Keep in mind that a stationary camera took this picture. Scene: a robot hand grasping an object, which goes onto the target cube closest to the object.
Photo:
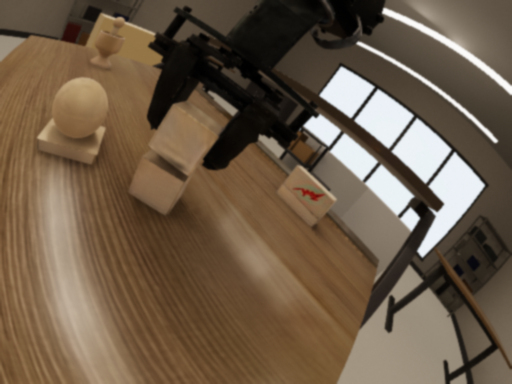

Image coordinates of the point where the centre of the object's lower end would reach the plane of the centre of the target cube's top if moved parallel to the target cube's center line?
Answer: [171, 161]
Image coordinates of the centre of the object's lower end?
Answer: [175, 154]
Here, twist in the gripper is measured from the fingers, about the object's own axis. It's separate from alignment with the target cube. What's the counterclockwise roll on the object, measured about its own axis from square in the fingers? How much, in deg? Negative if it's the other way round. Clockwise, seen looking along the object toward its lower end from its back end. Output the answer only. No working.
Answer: -2
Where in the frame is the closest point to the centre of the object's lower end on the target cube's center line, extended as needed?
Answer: [175, 153]
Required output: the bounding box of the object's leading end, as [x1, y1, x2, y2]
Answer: [145, 134, 200, 177]
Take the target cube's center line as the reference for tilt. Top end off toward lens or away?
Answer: away
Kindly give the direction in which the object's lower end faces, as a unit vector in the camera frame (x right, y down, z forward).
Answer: [-0.63, 0.71, 0.31]
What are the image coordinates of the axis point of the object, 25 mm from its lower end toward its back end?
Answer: [197, 121]
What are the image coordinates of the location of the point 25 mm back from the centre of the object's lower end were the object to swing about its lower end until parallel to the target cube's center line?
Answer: [193, 119]
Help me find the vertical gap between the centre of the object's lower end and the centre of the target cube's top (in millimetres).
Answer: 5.4 mm
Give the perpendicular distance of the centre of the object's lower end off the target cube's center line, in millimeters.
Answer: 0.5 mm
